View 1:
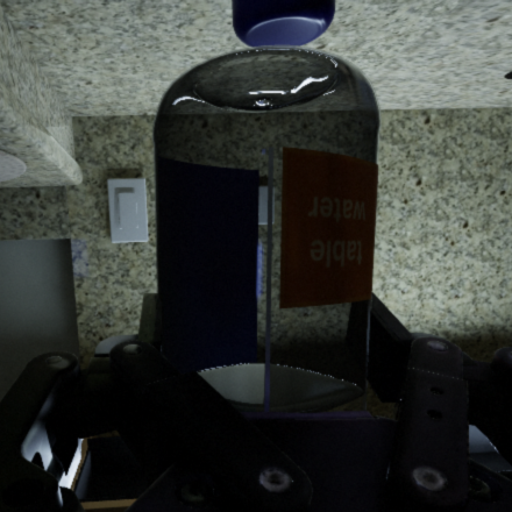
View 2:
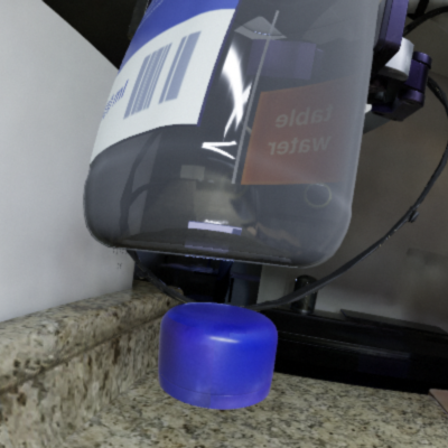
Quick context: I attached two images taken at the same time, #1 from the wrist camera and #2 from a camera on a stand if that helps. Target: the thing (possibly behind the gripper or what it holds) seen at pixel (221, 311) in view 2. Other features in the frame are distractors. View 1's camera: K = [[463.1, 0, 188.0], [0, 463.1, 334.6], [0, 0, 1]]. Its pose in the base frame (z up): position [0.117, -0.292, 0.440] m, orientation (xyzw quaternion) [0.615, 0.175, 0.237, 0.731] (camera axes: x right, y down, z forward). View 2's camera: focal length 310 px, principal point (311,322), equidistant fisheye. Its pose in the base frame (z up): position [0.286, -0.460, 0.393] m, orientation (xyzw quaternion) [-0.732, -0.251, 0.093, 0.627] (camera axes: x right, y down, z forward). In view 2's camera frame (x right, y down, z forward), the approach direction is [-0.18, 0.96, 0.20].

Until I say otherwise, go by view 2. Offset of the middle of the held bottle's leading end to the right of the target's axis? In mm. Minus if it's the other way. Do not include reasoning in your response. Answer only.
-5.7

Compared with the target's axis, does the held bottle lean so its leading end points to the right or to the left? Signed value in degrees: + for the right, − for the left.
1

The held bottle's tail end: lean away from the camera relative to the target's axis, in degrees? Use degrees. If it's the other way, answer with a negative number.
1

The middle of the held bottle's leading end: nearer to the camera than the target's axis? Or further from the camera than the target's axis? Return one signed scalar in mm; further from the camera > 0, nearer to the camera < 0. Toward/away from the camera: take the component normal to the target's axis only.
2.3

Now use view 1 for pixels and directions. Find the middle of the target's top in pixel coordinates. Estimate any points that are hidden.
(282,35)

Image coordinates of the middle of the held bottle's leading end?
(263,81)

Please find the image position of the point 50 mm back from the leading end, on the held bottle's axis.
(261,245)

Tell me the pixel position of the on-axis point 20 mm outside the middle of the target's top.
(282,105)

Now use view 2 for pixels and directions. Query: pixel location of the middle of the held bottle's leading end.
(206,256)

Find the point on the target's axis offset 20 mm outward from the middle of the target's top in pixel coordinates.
(233,232)

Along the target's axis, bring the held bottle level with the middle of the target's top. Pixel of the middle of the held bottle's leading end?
(199,307)

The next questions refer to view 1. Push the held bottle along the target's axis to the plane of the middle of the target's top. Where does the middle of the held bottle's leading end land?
(263,34)

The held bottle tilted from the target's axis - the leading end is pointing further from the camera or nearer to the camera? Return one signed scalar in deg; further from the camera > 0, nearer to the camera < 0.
1

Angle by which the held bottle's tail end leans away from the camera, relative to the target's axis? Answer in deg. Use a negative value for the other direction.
-1
